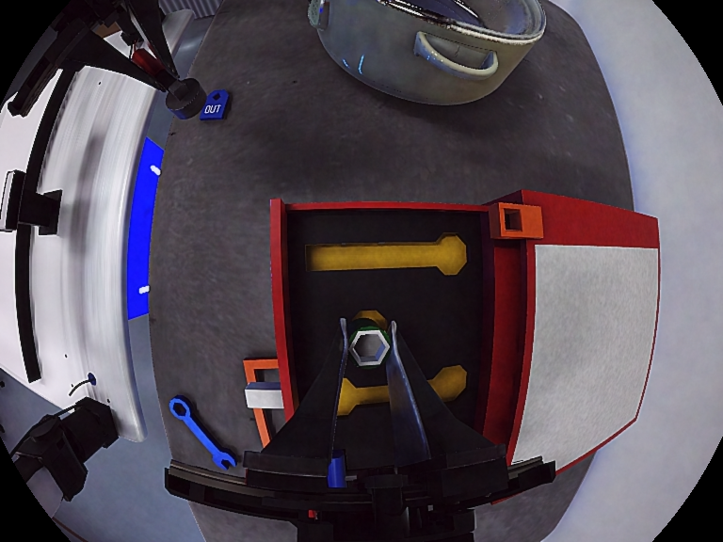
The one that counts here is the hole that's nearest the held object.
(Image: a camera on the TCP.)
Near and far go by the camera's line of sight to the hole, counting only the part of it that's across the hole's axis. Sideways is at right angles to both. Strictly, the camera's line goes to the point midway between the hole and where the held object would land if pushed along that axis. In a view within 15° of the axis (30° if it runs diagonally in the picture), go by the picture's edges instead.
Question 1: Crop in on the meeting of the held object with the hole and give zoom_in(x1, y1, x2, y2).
zoom_in(300, 270, 420, 390)
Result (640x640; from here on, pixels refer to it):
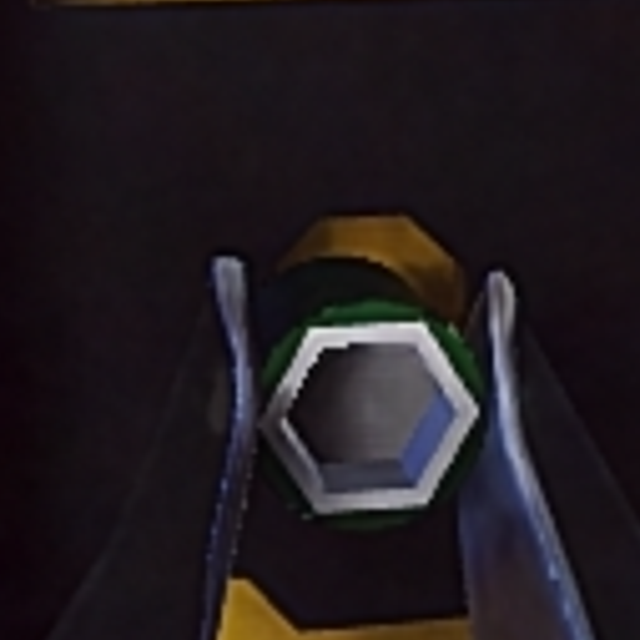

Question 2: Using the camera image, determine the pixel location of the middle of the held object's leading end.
(336, 356)

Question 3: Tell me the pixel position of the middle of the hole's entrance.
(364, 318)

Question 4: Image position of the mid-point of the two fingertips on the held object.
(352, 311)

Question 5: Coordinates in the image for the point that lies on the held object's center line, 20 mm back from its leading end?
(363, 407)

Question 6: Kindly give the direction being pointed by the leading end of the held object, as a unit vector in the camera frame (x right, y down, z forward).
[-0.12, 0.00, 0.99]

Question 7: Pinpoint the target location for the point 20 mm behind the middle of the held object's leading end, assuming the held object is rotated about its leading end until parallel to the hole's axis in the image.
(363, 410)

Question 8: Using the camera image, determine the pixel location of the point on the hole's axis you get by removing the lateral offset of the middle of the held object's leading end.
(386, 353)

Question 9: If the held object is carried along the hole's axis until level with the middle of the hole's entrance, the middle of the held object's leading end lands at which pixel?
(318, 321)

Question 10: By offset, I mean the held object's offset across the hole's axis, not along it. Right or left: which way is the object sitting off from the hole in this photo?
left

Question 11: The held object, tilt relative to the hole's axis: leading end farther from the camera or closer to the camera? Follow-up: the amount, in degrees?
farther, 0.8 degrees
